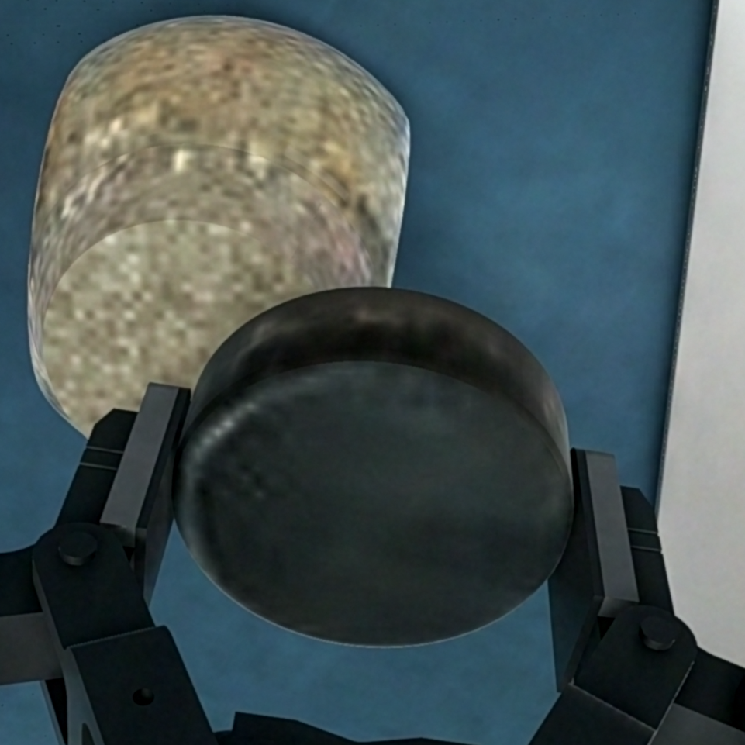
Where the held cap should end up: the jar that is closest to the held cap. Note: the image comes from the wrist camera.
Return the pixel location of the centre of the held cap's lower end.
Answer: (377, 444)
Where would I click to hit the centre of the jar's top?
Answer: (191, 361)
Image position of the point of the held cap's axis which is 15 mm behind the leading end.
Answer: (371, 504)
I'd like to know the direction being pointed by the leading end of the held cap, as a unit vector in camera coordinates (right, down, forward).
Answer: [0.06, -0.66, 0.75]
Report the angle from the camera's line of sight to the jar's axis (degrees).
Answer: 29 deg
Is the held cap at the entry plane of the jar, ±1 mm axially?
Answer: No
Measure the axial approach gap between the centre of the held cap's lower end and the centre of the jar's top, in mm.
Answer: 16.5 mm
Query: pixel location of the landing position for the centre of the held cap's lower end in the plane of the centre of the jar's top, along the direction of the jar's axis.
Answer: (378, 399)
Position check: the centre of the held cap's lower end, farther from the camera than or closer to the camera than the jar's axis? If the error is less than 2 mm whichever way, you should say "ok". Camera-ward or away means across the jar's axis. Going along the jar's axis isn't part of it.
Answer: ok
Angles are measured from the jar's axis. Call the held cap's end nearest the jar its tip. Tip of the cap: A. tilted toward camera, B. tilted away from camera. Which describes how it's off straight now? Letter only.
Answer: A
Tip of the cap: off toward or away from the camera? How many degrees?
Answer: Toward, 10°
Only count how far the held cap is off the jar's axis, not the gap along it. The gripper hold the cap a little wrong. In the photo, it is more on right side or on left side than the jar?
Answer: Right side
